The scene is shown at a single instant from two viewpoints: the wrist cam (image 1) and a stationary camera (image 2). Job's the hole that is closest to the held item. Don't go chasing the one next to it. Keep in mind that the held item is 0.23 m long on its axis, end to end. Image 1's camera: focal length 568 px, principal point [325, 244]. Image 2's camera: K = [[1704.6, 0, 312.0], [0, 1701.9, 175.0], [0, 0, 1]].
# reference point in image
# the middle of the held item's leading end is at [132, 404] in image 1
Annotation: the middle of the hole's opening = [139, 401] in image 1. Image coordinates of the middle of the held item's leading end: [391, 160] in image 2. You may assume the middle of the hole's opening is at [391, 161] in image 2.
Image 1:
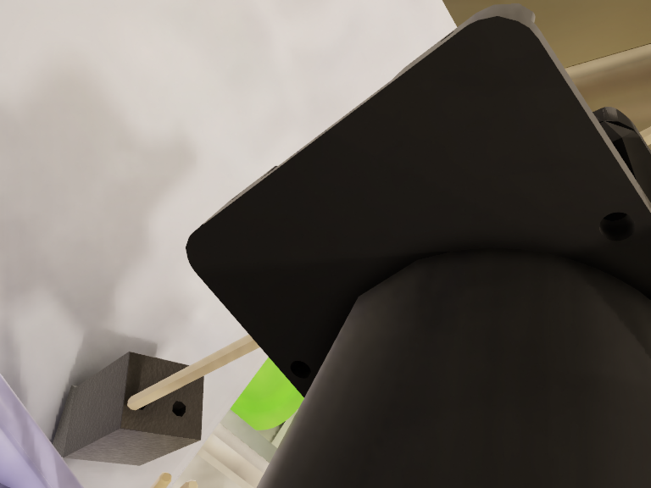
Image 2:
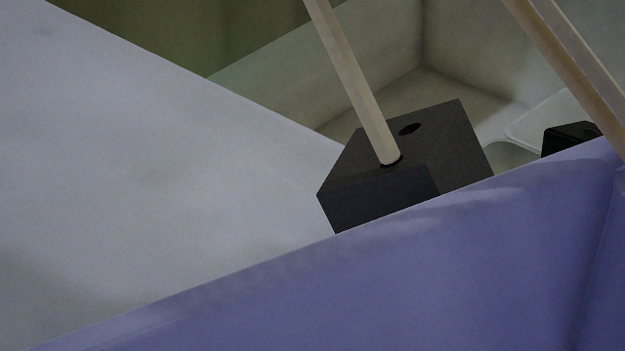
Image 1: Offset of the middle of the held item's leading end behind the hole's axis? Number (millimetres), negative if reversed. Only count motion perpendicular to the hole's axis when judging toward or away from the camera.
-5.2

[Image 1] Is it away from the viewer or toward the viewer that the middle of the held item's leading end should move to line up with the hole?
away
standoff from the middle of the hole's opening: 2.3 mm
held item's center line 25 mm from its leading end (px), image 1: [164, 387]
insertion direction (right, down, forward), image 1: [-0.69, 0.44, 0.58]
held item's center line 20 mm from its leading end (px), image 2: [362, 99]
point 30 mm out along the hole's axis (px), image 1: [174, 382]
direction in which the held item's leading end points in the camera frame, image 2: [0.43, 0.87, 0.26]
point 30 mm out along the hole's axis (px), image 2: [348, 72]
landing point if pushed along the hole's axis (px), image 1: [129, 405]

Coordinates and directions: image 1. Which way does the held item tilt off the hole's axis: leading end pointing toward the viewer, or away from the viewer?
toward

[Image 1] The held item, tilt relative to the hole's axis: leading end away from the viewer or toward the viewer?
toward
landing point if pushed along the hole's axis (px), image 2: [395, 167]
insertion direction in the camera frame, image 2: [0.42, 0.84, 0.34]

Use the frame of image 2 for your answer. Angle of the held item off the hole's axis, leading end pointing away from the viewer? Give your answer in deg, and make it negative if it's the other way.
-4
